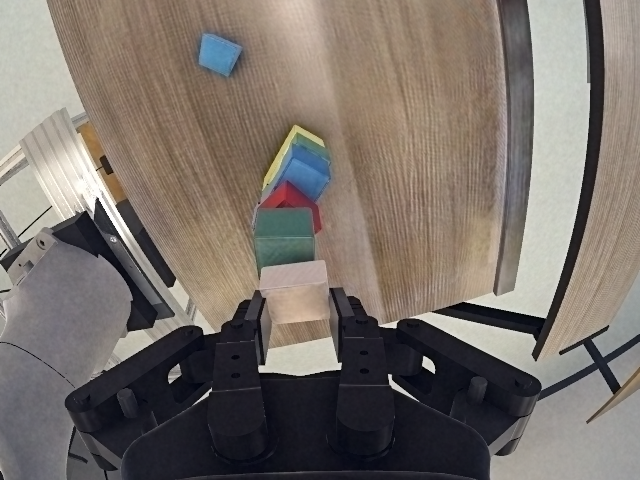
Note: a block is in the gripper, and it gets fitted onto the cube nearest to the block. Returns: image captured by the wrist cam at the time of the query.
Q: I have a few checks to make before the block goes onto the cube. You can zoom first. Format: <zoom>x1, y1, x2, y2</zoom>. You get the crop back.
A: <zoom>190, 180, 360, 350</zoom>
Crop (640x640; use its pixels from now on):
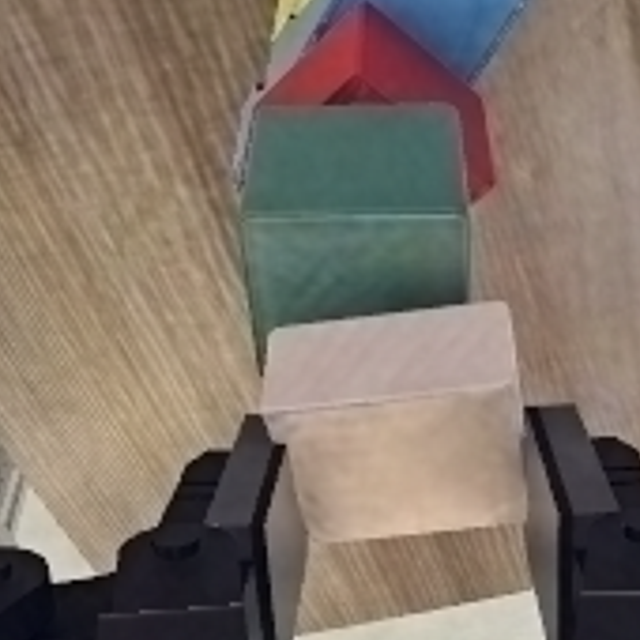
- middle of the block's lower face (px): (404, 385)
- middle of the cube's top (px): (358, 304)
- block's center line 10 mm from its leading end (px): (405, 443)
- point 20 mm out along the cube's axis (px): (357, 406)
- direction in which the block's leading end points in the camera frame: [-0.06, -0.66, 0.75]
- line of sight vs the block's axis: 49°
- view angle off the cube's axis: 39°
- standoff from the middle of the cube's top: 7.5 mm
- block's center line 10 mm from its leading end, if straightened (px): (405, 438)
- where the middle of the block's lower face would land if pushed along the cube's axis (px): (403, 349)
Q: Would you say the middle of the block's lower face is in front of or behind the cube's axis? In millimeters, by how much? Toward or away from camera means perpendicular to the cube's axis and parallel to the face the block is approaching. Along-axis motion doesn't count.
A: 8.1 mm behind
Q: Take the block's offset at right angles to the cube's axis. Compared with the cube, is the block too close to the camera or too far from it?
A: Too far
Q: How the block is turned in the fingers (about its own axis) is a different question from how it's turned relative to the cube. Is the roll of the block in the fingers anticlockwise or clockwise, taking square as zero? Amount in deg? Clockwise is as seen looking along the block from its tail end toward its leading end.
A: 8° anticlockwise
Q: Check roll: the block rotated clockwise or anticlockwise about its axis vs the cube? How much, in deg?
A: 8° anticlockwise
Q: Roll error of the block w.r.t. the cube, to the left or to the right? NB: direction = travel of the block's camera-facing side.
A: left
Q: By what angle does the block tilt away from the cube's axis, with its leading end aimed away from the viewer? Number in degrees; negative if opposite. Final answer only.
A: -6
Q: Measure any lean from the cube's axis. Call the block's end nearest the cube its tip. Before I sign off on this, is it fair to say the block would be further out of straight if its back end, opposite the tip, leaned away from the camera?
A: Yes
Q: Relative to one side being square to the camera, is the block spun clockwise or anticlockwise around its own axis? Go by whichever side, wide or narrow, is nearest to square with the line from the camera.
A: anticlockwise
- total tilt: 6°
